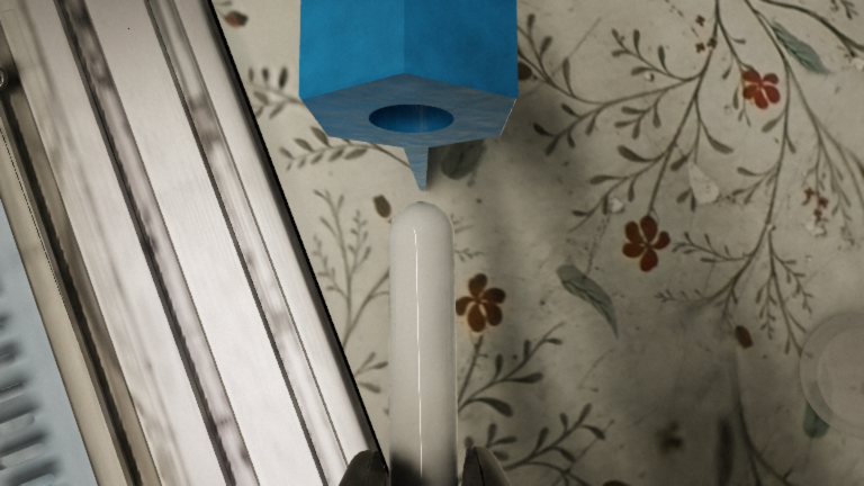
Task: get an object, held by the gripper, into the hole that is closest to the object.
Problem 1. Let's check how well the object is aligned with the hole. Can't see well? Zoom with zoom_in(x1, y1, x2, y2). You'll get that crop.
zoom_in(250, 0, 670, 420)
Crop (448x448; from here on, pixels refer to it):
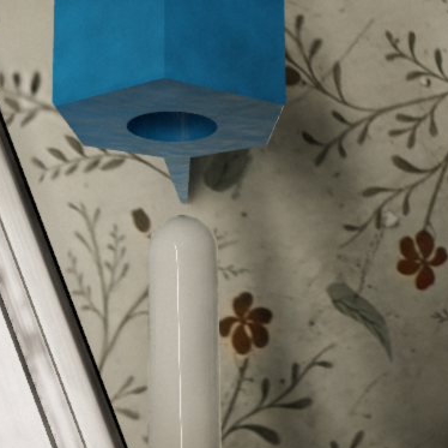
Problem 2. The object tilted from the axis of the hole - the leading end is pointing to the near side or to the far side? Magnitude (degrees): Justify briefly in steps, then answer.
Leading end at [182, 214]
30 mm back along its center line: [183, 371]
If it were straight, that would be at [182, 375]
The difference has a component of 2.9 px to the far side
At about 0.72 px/mm, that's 2.9 / 0.72 = 4.0 mm
Its rear end leans asin(4.0 / 30) = 8° that way, so its leading end points to the near side
Answer: 8° to the near side
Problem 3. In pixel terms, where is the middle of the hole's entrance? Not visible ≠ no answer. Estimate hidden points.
[172, 127]
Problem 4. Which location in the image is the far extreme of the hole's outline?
[172, 141]
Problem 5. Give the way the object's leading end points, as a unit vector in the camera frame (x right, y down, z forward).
[-0.01, -1.00, -0.05]
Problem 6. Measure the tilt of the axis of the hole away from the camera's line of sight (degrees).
71
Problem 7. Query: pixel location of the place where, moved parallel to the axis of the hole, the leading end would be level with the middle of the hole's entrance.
[182, 130]
